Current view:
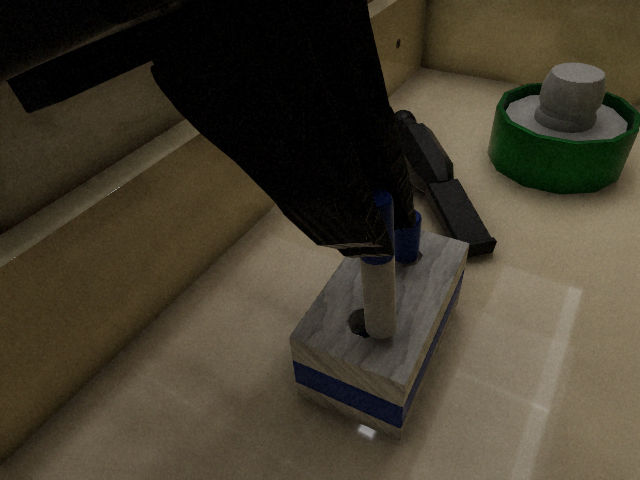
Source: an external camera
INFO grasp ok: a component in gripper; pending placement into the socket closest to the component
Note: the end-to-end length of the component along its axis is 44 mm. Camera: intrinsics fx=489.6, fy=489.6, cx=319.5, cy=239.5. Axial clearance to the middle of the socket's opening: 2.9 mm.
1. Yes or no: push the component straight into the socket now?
No. Tilt the component's upper end 4° right and 4° to the near side, pivoting on its leading end. Shift the component 4.3 mm left and 4.2 mm to the far side. Then push it straight in.
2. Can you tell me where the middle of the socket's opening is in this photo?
(366, 321)
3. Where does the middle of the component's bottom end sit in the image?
(380, 327)
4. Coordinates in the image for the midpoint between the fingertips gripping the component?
(372, 243)
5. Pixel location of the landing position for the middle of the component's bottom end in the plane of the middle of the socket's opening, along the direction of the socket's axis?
(380, 334)
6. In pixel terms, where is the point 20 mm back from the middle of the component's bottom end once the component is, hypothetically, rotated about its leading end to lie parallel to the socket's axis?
(383, 278)
